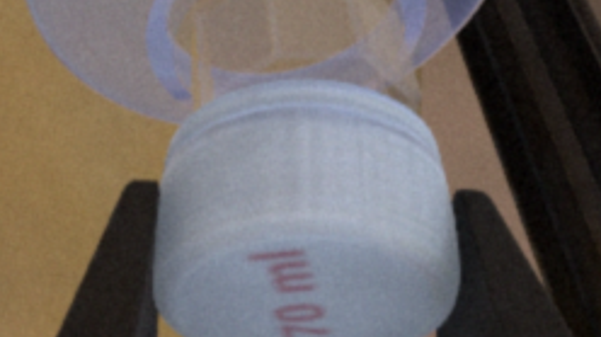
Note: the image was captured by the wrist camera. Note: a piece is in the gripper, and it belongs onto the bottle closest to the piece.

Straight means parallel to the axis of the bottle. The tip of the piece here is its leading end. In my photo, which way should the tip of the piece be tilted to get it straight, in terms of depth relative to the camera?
Away from the camera

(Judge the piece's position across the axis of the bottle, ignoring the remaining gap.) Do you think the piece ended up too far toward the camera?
No

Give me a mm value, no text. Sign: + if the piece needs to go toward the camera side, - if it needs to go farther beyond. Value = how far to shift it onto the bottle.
2

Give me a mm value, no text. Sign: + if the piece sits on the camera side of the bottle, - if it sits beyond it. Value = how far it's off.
-2

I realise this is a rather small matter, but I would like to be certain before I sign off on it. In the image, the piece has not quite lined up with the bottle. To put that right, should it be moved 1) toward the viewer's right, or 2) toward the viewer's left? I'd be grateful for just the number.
1

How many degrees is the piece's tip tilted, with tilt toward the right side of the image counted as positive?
7°

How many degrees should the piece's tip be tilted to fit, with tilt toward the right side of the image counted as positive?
-7°

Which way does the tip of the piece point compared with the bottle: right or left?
Right
